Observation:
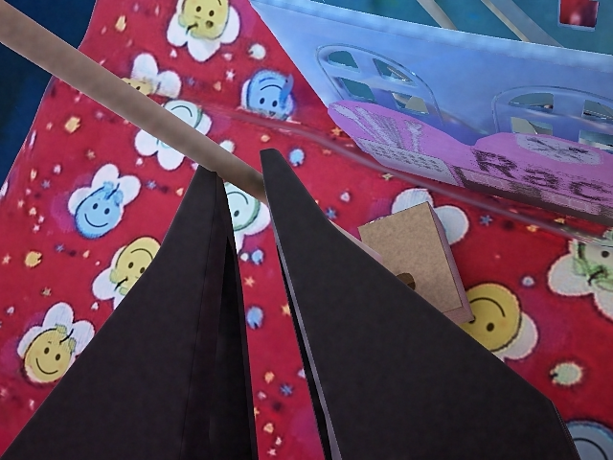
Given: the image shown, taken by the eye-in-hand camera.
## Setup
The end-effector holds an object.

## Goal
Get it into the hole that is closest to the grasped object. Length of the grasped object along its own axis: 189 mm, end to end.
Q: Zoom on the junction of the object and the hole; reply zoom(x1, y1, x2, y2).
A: zoom(360, 230, 460, 330)
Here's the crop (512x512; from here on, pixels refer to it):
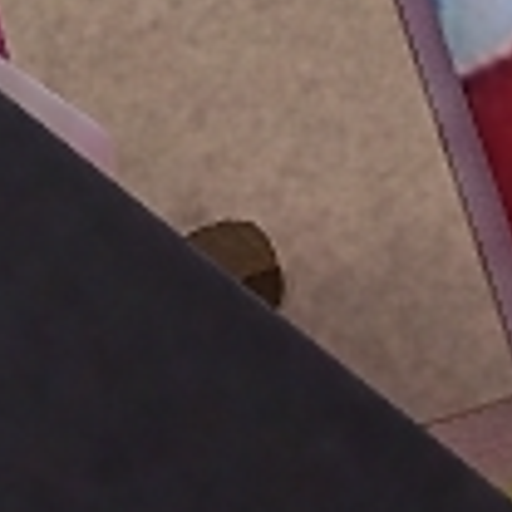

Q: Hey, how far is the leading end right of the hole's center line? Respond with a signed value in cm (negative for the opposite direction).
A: -0.33

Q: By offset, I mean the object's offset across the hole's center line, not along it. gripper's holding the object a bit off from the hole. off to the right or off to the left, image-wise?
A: to the left

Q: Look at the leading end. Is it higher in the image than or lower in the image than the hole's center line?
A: Higher

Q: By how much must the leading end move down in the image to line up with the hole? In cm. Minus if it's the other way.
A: 0.29

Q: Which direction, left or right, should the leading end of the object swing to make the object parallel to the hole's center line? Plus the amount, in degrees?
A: Hard to tell from this view: somewhere between 13 deg left and 41 deg right. I'd look again from closer, or from another side.

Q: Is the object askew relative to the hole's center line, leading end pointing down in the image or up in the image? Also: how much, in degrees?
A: Can't tell exactly from this view: probably between 49 deg up and 5 deg down. A closer look or another angle would help.

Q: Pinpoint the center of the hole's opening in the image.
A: [223, 279]

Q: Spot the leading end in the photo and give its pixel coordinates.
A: [80, 161]

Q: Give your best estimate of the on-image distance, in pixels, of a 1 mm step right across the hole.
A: 14.2

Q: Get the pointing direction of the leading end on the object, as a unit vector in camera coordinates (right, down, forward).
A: [0.35, 0.21, 0.91]

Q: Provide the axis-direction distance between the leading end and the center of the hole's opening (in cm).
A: 2.40

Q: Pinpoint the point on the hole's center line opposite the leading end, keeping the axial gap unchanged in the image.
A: [132, 200]

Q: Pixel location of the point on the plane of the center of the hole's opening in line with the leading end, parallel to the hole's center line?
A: [175, 243]
